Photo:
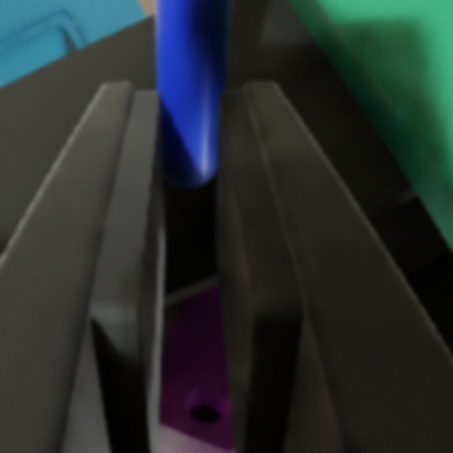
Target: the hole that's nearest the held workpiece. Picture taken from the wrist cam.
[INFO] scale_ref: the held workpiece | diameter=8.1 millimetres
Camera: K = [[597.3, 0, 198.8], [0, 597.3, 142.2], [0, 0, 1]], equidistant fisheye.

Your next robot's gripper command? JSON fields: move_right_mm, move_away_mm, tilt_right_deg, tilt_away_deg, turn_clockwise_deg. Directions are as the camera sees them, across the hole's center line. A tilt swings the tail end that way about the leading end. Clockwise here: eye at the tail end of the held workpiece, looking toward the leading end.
{"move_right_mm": 6.8, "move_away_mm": -2.1, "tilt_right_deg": 0, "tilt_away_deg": 0, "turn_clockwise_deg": 0}
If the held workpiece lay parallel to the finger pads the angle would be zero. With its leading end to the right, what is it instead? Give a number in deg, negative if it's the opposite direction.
-1
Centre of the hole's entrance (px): [206, 404]
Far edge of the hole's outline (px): [207, 385]
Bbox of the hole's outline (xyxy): [185, 385, 226, 423]
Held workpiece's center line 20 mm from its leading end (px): [191, 57]
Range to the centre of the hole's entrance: 15.9 cm
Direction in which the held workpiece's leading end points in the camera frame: [-0.04, 0.70, 0.72]
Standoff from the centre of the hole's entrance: 88 mm
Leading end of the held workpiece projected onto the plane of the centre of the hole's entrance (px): [180, 394]
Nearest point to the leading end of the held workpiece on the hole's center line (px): [236, 189]
